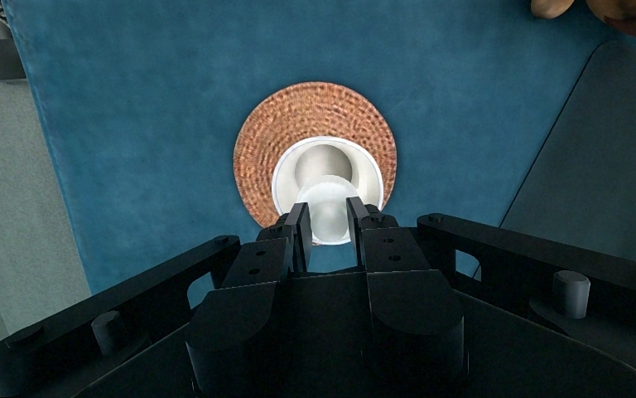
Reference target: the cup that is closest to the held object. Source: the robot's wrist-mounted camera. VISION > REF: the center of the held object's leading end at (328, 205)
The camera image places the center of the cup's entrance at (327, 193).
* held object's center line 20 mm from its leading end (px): (329, 219)
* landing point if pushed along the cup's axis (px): (327, 200)
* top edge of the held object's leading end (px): (328, 174)

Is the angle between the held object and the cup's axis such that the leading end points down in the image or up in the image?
up

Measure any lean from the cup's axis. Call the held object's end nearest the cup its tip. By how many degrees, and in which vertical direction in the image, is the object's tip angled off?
7° up

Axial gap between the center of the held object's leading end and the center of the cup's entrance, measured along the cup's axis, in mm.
Unclear when looking along the axis: about 0 to 15 mm. A look from the side would help.

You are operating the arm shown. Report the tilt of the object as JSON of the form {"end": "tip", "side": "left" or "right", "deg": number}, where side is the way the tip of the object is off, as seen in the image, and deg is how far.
{"end": "tip", "side": "right", "deg": 2}

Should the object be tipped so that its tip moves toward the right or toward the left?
Its tip should move toward the left.
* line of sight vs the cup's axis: 14°
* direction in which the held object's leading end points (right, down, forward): [0.01, -0.37, 0.93]

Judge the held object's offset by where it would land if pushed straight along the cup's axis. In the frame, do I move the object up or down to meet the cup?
up

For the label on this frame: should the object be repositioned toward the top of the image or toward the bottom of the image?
Top
